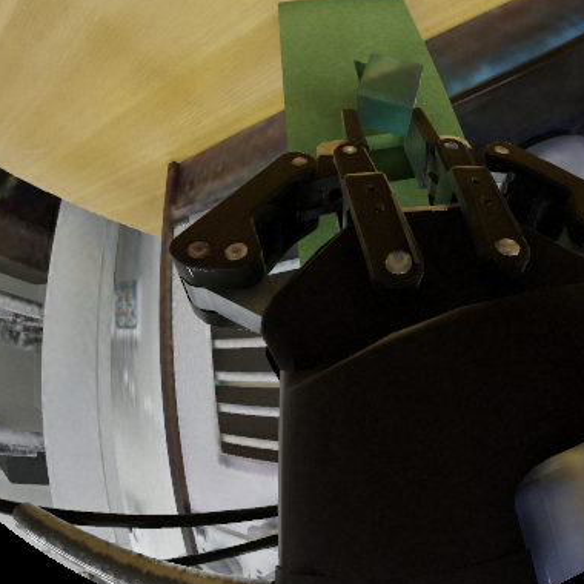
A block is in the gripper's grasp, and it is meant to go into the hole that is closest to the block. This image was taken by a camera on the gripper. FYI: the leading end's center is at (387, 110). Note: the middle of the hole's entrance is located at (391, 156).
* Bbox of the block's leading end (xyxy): [355, 85, 417, 138]
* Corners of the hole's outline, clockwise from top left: (359, 137), (410, 130), (424, 176), (369, 185)
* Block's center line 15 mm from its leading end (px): (389, 92)
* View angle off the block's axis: 35°
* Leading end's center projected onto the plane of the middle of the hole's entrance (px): (384, 129)

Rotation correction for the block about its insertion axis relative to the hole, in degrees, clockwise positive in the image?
-28

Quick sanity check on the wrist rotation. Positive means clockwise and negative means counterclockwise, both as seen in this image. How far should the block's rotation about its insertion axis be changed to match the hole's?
-28°

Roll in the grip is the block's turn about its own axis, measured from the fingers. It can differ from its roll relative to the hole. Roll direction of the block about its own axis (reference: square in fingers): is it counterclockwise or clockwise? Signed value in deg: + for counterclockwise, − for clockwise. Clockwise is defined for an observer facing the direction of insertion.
-22

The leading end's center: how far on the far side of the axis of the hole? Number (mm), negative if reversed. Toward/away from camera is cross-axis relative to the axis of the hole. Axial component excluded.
16

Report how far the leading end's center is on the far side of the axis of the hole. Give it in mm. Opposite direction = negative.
16
